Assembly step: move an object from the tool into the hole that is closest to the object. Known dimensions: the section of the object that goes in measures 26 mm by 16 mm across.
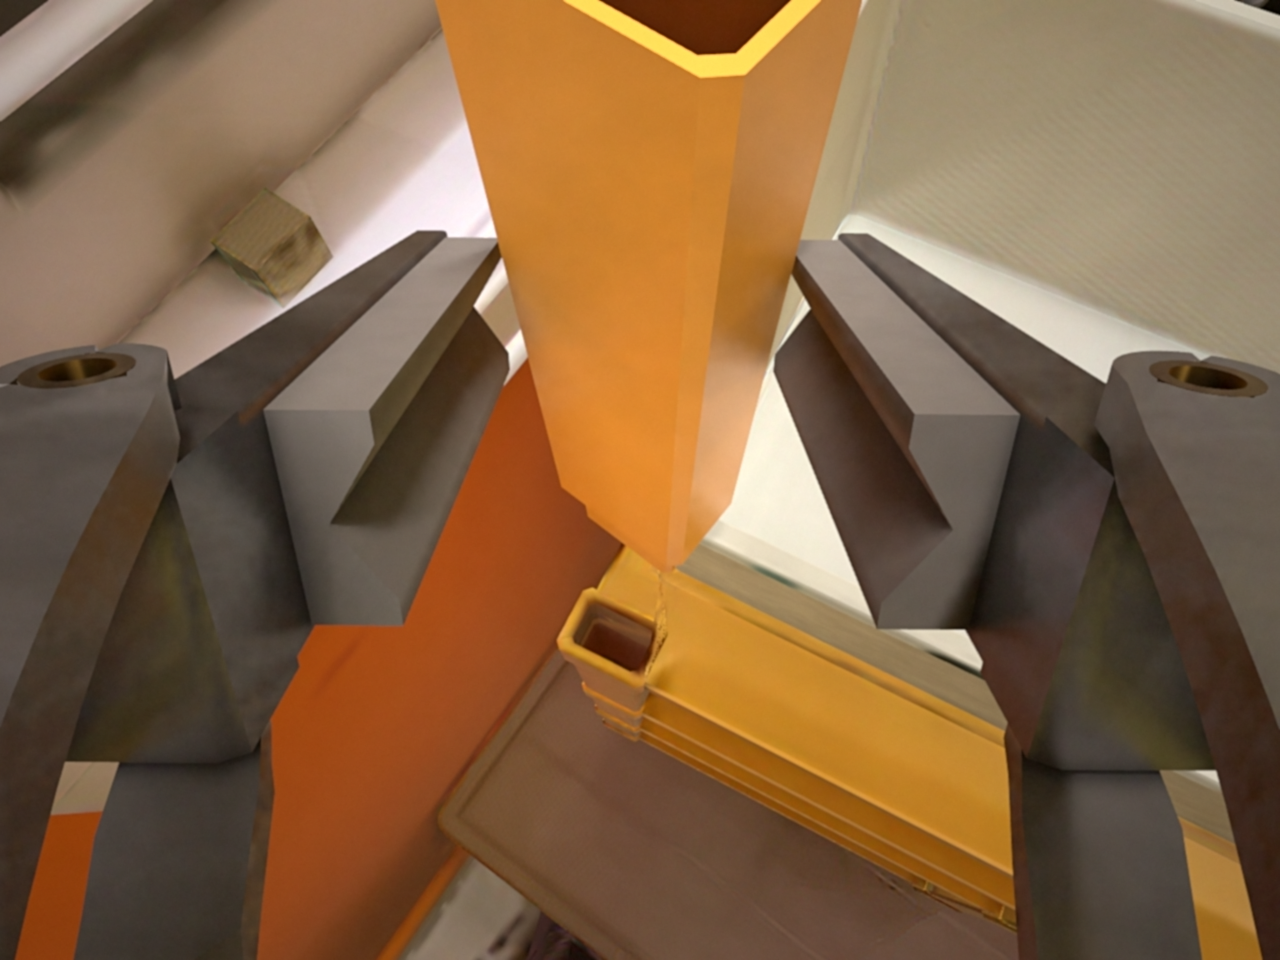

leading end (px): [645, 519]
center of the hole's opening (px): [612, 636]
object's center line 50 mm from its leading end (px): [644, 425]
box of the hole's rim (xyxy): [569, 600, 655, 674]
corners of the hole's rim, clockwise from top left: [591, 600], [655, 632], [635, 674], [569, 641]
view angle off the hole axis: 9 degrees
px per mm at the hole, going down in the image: 2.7
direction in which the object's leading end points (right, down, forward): [0.01, 0.39, 0.92]
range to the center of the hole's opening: 30.9 cm

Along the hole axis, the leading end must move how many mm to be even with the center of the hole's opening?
Hard to tell from nearly end-on: about 112 to 144 mm. A look from the side would settle it.
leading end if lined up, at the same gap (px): [602, 557]
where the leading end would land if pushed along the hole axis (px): [639, 611]

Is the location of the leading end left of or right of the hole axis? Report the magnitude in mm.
right, 10.1 mm

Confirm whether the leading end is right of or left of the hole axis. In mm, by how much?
right, 10.1 mm

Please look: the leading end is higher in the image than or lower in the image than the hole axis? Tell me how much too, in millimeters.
higher, 9.5 mm

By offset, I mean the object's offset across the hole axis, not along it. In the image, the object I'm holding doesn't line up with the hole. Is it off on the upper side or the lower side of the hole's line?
upper

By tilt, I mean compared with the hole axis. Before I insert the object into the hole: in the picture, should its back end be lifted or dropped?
Dropped

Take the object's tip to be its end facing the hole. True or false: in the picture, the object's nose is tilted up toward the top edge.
False

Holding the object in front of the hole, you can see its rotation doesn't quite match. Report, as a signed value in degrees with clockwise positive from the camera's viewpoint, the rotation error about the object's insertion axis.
+12 degrees

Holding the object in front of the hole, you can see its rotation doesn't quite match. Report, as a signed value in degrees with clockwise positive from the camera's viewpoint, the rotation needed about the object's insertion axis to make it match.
-12 degrees
